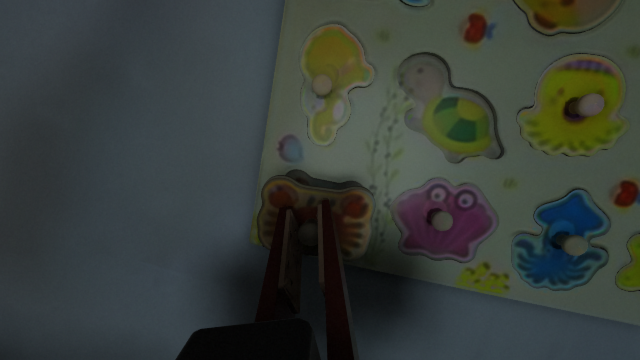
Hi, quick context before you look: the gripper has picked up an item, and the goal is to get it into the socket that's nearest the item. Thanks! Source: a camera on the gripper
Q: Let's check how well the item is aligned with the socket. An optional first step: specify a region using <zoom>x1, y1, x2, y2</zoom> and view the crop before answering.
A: <zoom>230, 120, 400, 290</zoom>
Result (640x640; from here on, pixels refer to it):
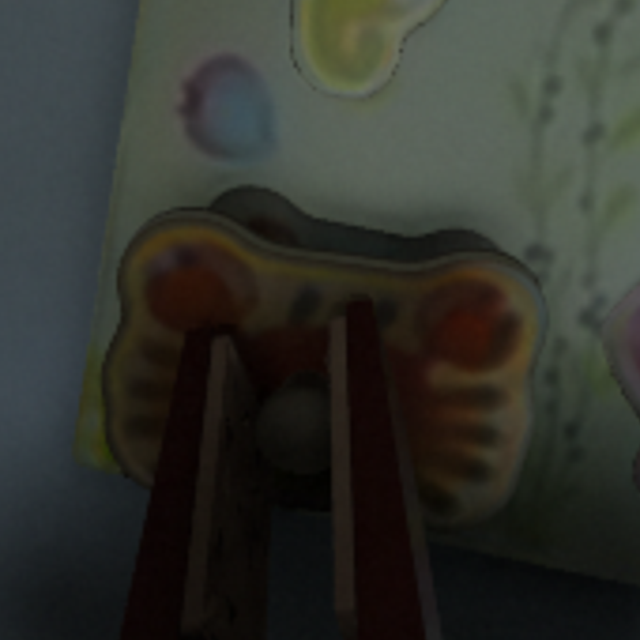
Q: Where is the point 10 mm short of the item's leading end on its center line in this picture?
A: (318, 411)
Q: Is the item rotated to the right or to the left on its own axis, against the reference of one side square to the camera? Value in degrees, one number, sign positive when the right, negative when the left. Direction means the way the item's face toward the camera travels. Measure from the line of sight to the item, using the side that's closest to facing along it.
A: 3
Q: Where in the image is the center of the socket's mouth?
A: (339, 330)
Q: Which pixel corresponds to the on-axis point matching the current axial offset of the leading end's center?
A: (315, 389)
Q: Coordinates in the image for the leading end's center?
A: (322, 370)
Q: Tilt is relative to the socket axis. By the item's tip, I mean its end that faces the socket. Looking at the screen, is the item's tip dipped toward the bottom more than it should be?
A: No
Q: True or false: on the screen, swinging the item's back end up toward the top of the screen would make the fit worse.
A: False
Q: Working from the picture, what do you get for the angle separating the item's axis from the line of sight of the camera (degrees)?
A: 32°
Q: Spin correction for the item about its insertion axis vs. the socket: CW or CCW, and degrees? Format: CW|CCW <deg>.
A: CW 3
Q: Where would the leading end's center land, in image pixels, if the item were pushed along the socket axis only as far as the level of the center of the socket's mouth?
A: (345, 315)
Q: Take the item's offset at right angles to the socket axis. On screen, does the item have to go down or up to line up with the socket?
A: Down
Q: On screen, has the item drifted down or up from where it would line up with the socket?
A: Up
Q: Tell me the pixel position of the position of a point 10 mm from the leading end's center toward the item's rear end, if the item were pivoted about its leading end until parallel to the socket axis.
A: (313, 392)
